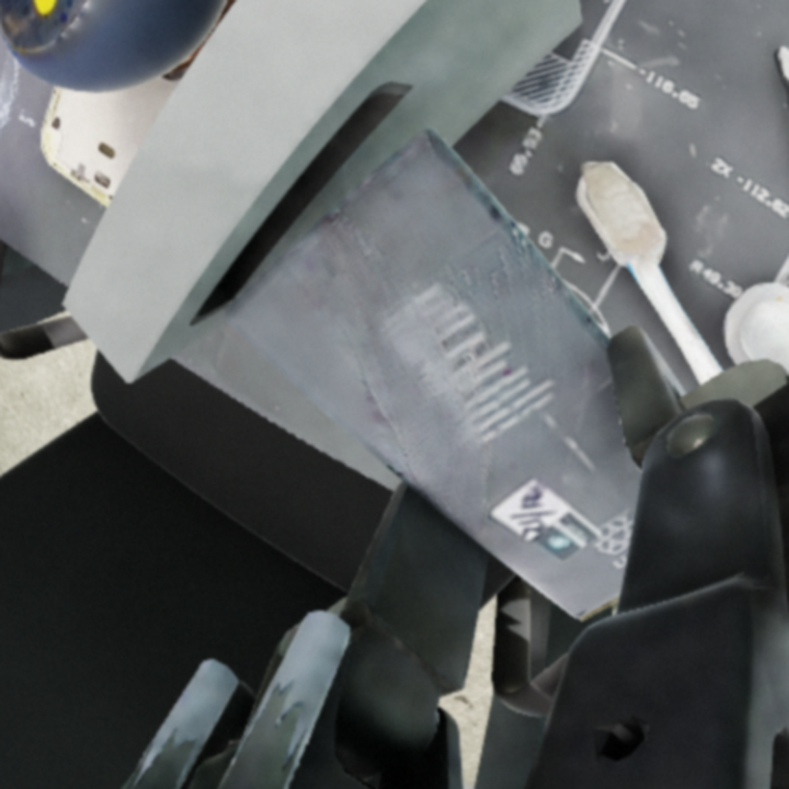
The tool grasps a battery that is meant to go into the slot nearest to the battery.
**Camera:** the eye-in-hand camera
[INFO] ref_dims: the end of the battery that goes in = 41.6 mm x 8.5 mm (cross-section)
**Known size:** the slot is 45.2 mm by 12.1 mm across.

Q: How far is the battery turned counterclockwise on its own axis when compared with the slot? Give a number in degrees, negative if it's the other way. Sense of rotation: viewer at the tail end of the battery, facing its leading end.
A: -11
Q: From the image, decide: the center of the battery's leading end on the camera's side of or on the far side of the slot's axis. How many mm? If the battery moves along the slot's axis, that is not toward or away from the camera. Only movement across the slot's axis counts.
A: far side, 0.5 mm
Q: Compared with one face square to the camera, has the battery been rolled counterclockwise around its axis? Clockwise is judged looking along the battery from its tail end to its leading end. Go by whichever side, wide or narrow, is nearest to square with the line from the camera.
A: yes
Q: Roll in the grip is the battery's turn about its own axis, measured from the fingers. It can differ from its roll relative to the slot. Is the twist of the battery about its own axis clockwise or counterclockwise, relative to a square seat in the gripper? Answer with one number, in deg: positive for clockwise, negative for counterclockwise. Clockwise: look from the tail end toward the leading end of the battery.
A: 7
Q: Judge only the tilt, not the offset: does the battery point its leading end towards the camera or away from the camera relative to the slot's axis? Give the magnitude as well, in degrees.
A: towards, 12 degrees
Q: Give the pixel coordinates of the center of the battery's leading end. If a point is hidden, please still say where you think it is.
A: (316, 217)
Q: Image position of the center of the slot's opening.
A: (287, 212)
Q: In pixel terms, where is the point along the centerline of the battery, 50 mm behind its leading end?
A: (529, 440)
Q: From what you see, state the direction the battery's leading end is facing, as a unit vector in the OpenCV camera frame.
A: [-0.65, -0.68, -0.33]
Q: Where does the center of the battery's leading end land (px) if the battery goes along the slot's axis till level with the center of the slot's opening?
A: (300, 201)
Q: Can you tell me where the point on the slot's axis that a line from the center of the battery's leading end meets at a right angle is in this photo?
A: (303, 229)
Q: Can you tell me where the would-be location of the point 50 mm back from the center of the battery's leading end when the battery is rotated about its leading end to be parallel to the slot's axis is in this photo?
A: (551, 461)
